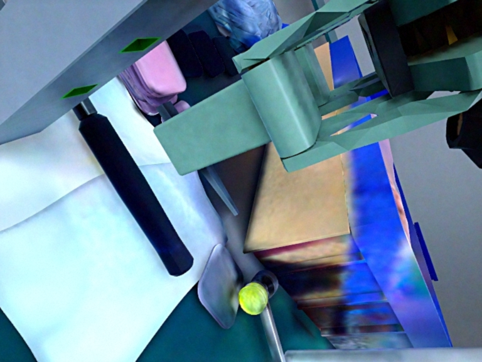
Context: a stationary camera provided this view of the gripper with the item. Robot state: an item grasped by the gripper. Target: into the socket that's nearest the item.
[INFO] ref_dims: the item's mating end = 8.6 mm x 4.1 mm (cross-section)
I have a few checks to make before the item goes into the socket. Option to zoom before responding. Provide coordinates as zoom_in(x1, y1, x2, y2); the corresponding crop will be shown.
zoom_in(70, 10, 200, 140)
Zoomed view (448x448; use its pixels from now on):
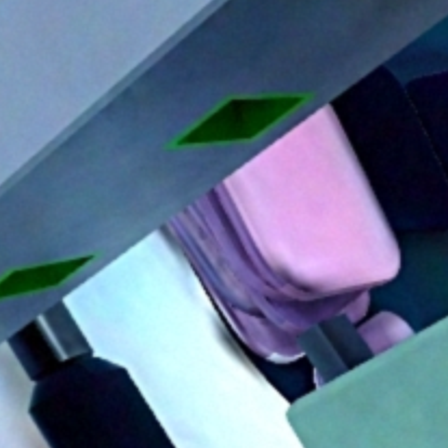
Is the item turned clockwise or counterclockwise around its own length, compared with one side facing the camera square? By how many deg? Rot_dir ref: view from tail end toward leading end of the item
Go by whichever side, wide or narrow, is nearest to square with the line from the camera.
28.3° counterclockwise
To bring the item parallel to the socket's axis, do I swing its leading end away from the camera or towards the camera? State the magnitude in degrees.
2.3° towards
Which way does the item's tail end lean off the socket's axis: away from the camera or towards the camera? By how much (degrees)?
2.3° towards
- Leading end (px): (320, 325)
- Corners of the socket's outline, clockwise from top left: (174, 144), (231, 99), (306, 97), (251, 138)
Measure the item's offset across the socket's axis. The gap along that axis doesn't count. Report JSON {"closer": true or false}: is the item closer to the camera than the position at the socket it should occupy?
{"closer": false}
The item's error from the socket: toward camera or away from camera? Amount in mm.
Away from camera, 2.9 mm.
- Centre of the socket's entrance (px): (242, 120)
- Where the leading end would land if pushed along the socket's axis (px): (216, 140)
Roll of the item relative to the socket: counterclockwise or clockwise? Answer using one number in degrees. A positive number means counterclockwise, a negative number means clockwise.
-6.9
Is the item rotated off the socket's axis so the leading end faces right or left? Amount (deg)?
5.2° left
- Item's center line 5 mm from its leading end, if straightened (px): (340, 361)
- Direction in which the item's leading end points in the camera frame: [-0.53, -0.81, -0.23]
